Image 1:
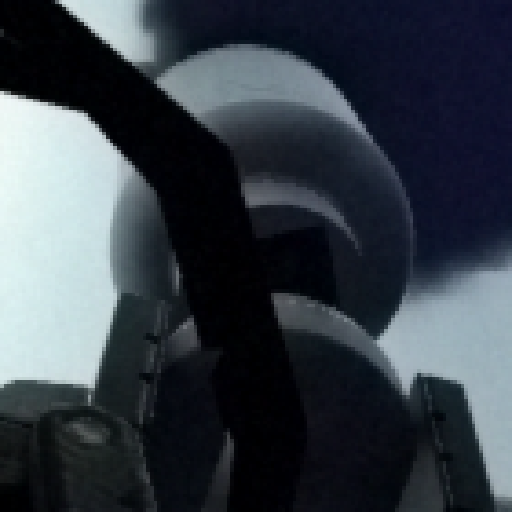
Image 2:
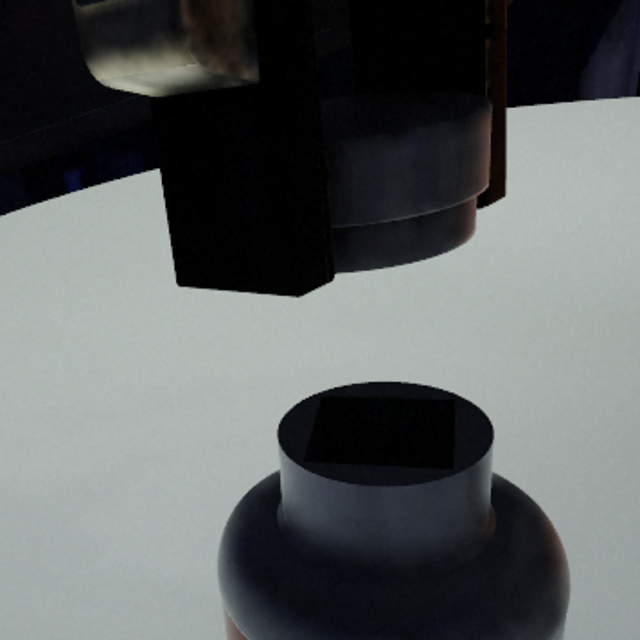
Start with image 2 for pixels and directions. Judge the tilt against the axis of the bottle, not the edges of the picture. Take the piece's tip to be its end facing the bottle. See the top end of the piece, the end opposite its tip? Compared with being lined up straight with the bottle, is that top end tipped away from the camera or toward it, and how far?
Away from the camera, 3.4 degrees.
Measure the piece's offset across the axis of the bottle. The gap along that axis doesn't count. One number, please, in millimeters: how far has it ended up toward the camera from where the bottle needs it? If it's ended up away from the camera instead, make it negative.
-5.0 mm
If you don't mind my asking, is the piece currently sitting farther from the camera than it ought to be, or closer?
farther
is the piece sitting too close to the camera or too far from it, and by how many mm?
too far from the camera, 5.0 mm
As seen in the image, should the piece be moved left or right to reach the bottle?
Right
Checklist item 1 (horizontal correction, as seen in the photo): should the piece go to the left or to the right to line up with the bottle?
Right
